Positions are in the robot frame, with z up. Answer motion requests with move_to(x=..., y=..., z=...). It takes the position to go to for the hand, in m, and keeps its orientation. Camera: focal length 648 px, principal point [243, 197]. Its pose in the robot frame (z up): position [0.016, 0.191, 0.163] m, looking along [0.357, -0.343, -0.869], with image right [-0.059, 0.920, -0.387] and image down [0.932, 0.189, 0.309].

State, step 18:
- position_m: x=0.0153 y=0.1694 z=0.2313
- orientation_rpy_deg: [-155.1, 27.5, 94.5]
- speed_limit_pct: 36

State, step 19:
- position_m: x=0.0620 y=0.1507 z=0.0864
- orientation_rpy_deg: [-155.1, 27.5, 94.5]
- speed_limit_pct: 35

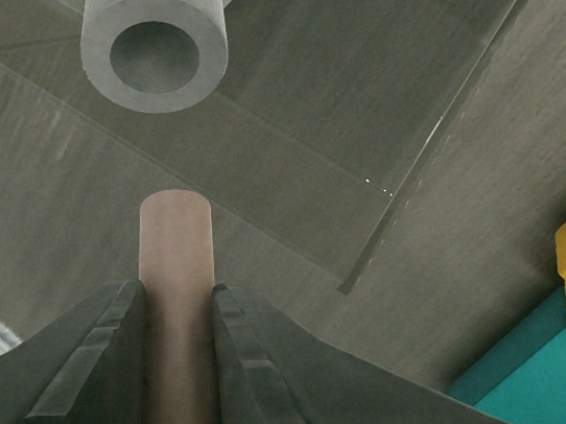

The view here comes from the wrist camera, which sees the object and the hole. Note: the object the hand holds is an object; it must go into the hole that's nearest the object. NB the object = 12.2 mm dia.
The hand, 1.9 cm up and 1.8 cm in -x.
move_to(x=0.0440, y=0.1507, z=0.1054)
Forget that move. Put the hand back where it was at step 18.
move_to(x=0.0153, y=0.1694, z=0.2313)
